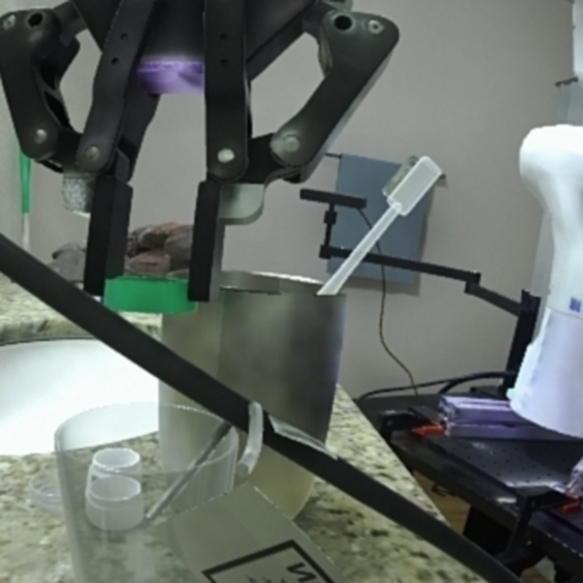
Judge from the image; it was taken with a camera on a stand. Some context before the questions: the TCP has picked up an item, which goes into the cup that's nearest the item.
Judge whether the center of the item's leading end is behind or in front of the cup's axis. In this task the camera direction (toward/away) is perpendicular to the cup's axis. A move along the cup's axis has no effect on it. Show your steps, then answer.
Leading end at (150, 308), cup at (146, 432)
Gap along the axis ≈ 30.0 mm
Pushed straight in, it lands at (146, 397)
Its miss has a component of 34.5 px away from the viewer
Scale that way ≈ 1.11 px/mm
Offset = 34.5 / 1.11 = 31.1 mm
=> behind

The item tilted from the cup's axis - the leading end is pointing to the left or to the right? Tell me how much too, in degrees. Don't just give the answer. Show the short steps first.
Leading end at (150, 308)
10 mm back along its center line: (152, 277)
If it were straight, that would be at (152, 277)
The difference has a component of 0.1 px to the right
At about 3.15 px/mm, that's 0.1 / 3.15 = 0.0 mm
Its top leans asin(0.0 / 10) = 0° that way
=> 0°
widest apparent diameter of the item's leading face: 94 px
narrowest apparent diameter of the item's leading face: 10 px
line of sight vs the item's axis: 84°
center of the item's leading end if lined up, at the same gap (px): (150, 327)
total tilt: 4°
